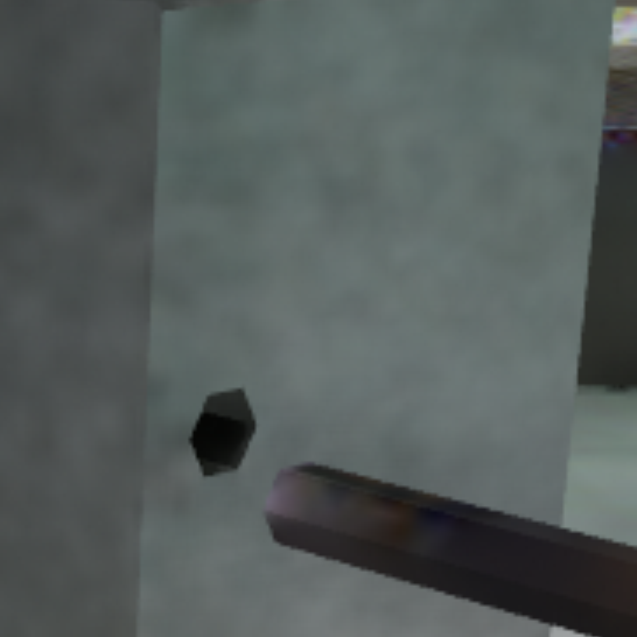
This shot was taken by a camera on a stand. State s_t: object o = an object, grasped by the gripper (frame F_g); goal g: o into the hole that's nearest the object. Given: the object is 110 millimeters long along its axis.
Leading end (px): [291, 502]
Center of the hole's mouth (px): [223, 432]
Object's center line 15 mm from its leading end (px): [481, 555]
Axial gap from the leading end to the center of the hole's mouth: 6.5 mm
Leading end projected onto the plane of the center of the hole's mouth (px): [218, 481]
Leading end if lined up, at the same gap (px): [297, 452]
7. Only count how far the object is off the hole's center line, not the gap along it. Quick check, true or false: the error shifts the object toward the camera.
False
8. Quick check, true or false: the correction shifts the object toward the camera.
True
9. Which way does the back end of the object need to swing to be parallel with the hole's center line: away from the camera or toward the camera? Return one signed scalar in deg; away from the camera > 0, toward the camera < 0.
0
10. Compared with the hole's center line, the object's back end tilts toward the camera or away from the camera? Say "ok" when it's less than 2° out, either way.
ok
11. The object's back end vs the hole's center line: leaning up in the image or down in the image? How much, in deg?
0°
